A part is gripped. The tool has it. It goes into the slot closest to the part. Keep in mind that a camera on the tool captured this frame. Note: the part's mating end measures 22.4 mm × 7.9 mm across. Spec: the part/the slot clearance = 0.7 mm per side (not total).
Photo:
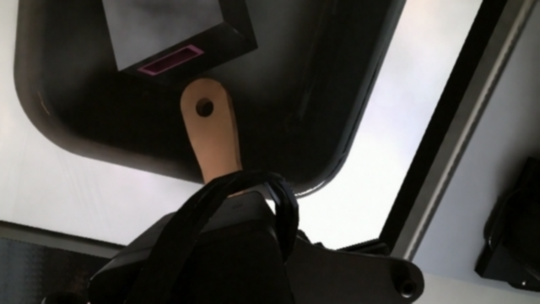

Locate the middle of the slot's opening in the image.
[170, 61]

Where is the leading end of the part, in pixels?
[200, 81]

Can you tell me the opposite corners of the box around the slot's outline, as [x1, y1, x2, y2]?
[142, 47, 199, 73]

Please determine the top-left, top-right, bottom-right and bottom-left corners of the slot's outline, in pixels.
[142, 68], [187, 47], [199, 53], [156, 73]

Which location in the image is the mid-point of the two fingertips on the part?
[244, 257]

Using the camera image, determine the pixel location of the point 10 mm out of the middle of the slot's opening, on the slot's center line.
[176, 82]

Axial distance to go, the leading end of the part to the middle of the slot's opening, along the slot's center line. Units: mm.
9.0 mm

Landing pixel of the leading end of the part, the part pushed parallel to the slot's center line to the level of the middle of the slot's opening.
[196, 63]

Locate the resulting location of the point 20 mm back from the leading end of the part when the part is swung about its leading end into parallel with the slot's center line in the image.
[211, 122]

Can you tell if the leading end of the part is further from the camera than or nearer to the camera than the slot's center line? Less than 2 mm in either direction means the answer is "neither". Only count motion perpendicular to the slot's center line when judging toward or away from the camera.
further

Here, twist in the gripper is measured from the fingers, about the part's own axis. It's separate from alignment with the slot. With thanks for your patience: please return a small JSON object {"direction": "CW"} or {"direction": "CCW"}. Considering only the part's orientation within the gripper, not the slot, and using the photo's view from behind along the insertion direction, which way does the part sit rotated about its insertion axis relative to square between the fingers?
{"direction": "CCW"}

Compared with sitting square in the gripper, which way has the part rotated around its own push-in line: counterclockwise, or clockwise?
It has rotated counterclockwise, by 13 degrees.

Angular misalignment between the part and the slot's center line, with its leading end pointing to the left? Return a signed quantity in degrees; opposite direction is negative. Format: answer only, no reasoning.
0

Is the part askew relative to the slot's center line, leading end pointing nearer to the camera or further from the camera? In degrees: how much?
1° further

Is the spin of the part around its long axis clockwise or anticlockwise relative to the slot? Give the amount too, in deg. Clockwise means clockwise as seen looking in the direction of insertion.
10° clockwise

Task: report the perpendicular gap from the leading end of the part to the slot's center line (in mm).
13.2
